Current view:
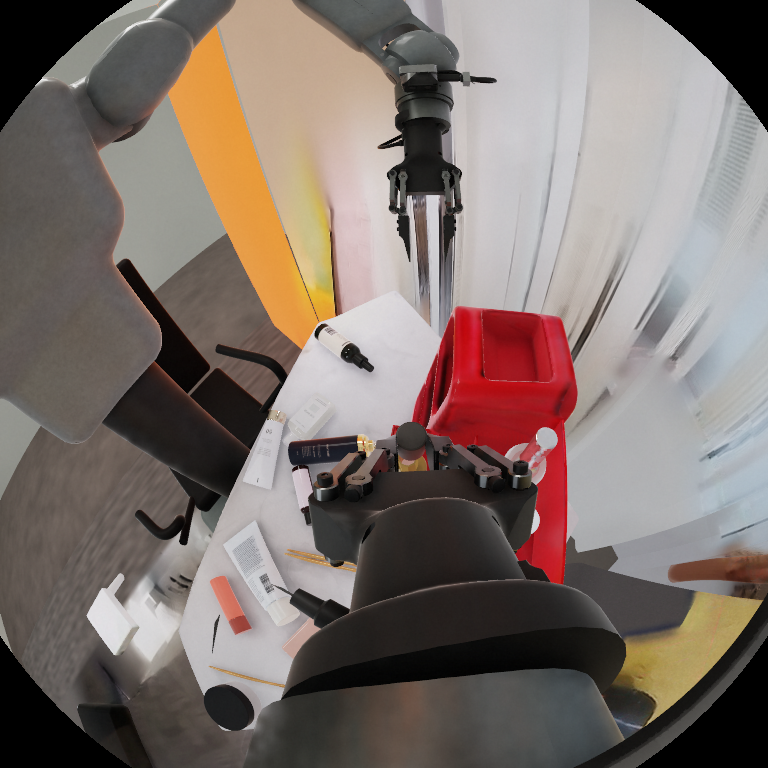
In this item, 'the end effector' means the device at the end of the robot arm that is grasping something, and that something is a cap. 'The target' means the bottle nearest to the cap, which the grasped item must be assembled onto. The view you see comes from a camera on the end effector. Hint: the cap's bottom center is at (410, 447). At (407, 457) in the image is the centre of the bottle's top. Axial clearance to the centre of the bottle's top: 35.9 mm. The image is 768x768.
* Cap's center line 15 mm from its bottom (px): (411, 439)
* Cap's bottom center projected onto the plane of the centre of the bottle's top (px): (412, 462)
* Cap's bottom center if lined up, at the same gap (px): (404, 441)
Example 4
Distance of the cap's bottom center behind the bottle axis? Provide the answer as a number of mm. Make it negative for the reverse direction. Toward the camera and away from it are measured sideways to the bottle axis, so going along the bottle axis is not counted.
-5
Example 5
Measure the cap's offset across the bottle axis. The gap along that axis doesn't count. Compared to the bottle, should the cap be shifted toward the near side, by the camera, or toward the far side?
Toward the far side, 5 mm.
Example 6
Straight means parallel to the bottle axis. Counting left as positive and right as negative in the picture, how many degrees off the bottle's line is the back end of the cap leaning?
-4°
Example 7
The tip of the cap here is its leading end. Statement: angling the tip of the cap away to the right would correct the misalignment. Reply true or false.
true
